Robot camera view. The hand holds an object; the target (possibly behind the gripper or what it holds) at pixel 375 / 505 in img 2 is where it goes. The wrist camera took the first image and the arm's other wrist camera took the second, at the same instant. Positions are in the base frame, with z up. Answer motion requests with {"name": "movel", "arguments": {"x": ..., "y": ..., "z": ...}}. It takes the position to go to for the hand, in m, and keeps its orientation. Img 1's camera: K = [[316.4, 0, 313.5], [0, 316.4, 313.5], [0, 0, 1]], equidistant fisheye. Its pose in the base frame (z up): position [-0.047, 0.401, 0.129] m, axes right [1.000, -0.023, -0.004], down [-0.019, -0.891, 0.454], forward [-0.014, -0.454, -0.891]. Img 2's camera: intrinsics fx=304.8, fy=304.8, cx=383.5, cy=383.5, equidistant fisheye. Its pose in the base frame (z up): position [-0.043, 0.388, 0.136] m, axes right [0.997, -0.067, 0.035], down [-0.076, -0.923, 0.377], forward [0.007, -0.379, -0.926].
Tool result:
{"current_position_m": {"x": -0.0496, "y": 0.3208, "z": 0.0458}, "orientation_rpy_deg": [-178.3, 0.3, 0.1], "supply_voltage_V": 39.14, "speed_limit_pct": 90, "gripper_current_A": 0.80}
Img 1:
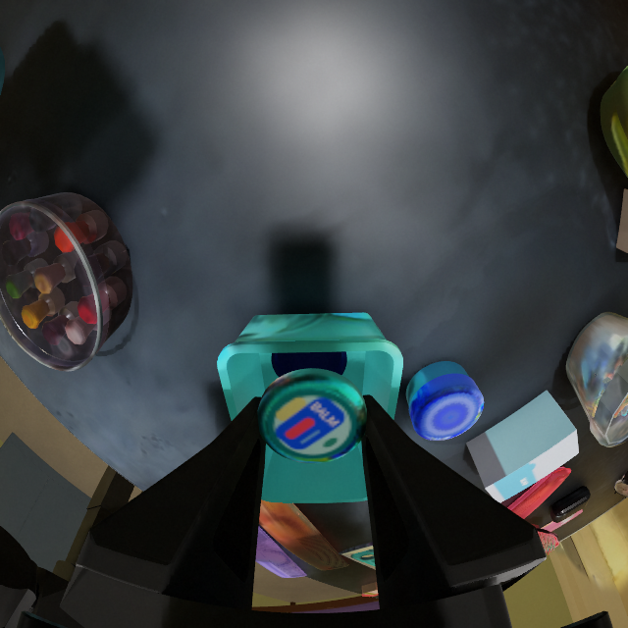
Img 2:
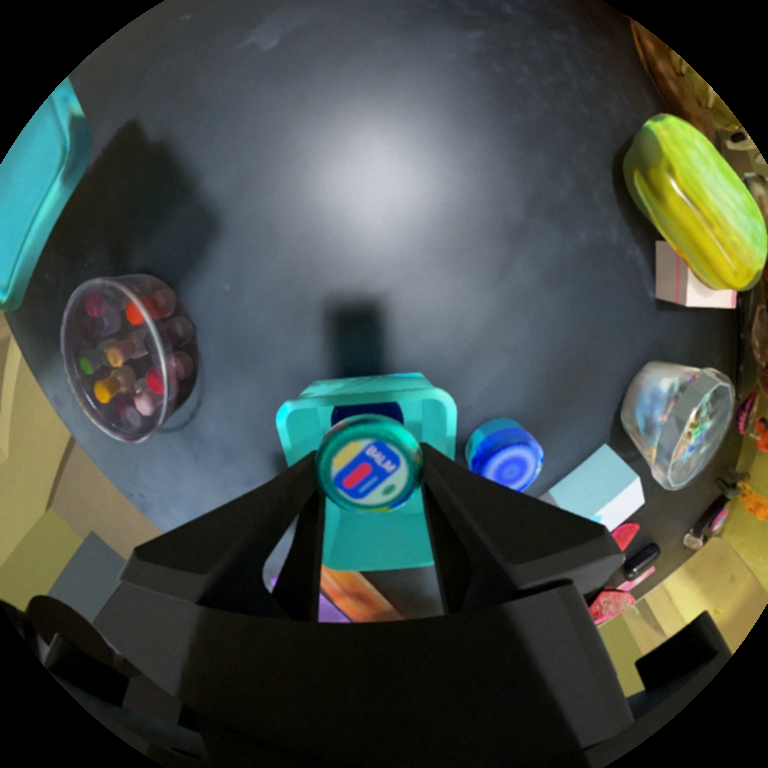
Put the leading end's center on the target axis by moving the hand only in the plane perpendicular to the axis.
{"name": "movel", "arguments": {"x": -0.0502, "y": 0.2865, "z": 0.0458}}
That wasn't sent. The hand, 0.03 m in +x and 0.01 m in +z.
{"name": "movel", "arguments": {"x": -0.0196, "y": 0.3208, "z": 0.0558}}
